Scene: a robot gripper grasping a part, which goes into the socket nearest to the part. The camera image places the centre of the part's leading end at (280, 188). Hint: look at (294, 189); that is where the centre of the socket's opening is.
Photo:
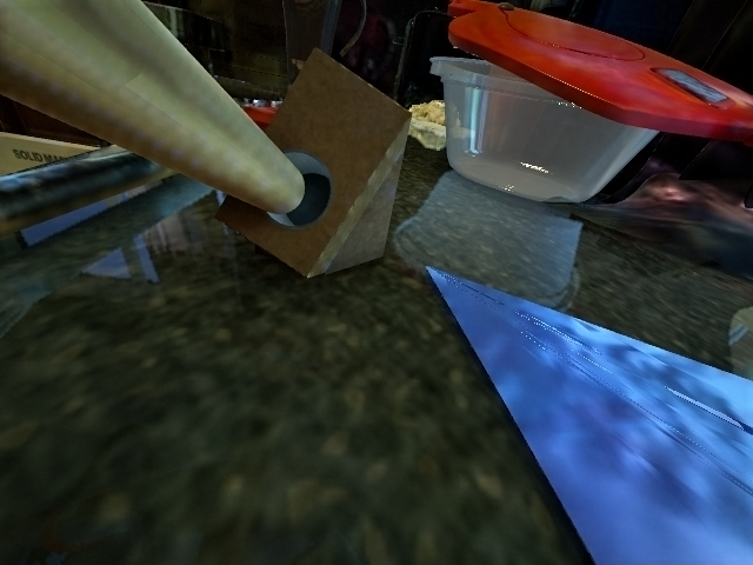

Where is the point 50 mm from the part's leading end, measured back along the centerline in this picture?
(91, 62)
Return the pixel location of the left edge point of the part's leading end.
(254, 188)
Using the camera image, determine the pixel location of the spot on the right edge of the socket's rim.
(330, 189)
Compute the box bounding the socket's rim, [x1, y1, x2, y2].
[259, 152, 330, 226]
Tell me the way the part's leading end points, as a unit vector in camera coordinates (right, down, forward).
[0.02, -0.08, 1.00]
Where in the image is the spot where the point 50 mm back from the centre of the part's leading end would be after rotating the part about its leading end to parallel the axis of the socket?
(94, 69)
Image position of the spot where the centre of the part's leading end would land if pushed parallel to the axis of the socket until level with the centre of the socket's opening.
(282, 190)
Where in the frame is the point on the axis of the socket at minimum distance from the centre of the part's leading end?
(292, 188)
